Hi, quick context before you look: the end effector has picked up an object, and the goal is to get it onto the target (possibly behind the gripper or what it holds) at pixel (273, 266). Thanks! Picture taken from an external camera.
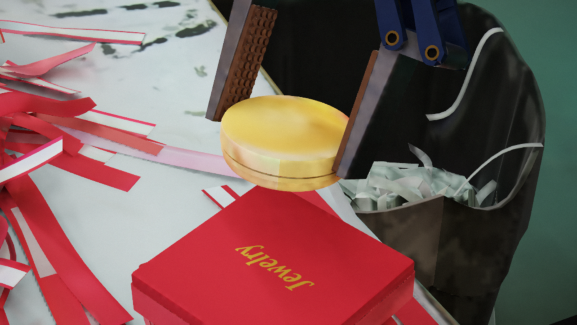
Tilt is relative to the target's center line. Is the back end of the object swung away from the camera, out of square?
Yes
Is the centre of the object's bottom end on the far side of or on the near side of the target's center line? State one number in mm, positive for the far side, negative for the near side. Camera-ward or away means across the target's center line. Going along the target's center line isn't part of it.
28.7
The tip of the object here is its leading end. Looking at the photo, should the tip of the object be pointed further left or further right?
It should be pointed further right.
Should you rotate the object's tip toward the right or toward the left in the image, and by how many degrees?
Toward the right, 6°
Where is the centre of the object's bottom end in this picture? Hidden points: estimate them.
(286, 159)
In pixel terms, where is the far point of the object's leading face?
(284, 128)
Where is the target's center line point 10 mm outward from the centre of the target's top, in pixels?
(273, 249)
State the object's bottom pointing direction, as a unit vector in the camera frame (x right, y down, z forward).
[-0.10, 0.86, 0.50]
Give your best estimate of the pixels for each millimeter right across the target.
2.3
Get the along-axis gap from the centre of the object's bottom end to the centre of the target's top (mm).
37.7
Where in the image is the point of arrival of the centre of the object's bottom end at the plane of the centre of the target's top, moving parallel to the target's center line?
(286, 223)
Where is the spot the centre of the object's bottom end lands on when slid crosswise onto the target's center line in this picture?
(273, 201)
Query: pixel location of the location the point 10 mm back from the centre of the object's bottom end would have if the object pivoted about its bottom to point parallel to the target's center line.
(285, 141)
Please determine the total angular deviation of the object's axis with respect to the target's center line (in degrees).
10
